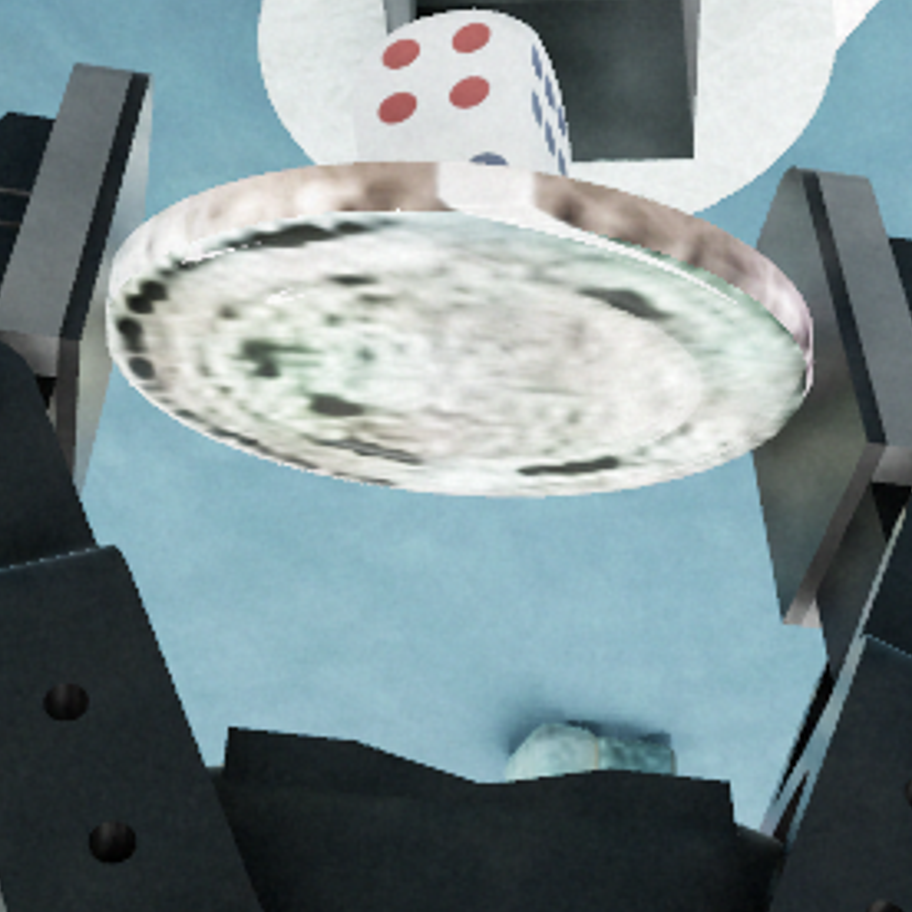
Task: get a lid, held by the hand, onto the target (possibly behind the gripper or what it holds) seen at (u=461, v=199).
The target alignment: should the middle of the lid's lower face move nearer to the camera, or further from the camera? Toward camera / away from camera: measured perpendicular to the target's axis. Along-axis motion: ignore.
Further

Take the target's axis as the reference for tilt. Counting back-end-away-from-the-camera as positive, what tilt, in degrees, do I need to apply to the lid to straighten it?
-11 degrees

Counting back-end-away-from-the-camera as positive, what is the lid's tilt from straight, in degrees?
11 degrees

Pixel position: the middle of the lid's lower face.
[456, 338]

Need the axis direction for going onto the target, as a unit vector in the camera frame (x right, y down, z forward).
[0.04, -0.79, 0.61]

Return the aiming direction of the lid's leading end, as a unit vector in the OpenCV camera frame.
[0.08, -0.89, 0.44]

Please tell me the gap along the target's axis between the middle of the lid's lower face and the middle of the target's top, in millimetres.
19.7

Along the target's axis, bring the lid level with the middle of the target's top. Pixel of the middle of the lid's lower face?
[462, 165]

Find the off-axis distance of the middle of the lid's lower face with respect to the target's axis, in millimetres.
4.8
